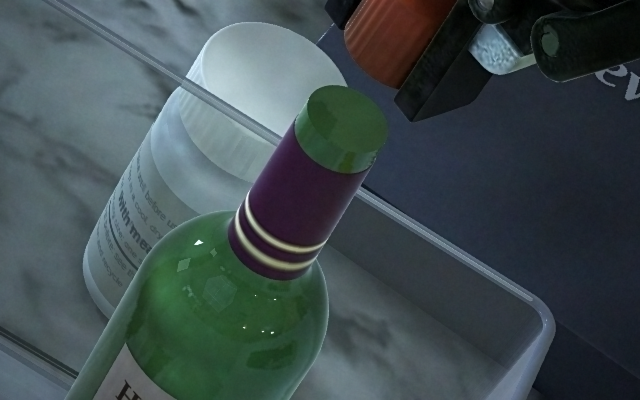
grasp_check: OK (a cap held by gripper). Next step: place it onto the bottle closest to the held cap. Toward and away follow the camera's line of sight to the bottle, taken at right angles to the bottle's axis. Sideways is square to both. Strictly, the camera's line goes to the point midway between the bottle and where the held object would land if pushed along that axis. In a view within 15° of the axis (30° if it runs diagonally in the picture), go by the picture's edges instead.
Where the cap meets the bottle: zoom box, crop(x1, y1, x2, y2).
crop(220, 0, 500, 280)
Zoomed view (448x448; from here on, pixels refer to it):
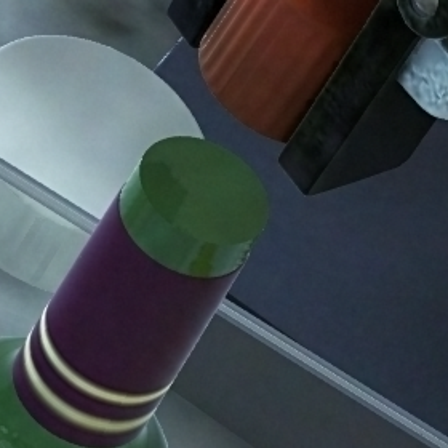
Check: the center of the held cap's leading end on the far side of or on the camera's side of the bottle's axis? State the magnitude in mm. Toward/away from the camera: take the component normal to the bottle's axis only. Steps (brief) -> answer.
Lower end at (273, 83), bottle at (204, 189)
Gap along the axis ≈ 22.2 mm
Pushed straight on, it lands at (211, 183)
Its miss has a component of 9.0 px away from the camera
Scale that way ≈ 4.58 px/mm
Offset = 9.0 / 4.58 = 2.0 mm
=> 2.0 mm to the far side
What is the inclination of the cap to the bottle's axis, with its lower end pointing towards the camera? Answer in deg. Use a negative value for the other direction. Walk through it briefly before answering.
If it were straight, the cap would be seen about 50° from end-on
It's seen about 53° from end-on
Its top leans 53 - 50 = 3° away from the camera, so its lower end points towards the camera
=> 3
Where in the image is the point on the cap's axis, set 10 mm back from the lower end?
(305, 36)
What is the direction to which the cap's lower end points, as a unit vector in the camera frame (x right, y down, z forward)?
[-0.43, 0.62, 0.66]
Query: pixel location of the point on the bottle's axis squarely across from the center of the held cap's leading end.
(266, 89)
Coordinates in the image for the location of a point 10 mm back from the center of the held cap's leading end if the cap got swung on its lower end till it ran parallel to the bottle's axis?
(302, 36)
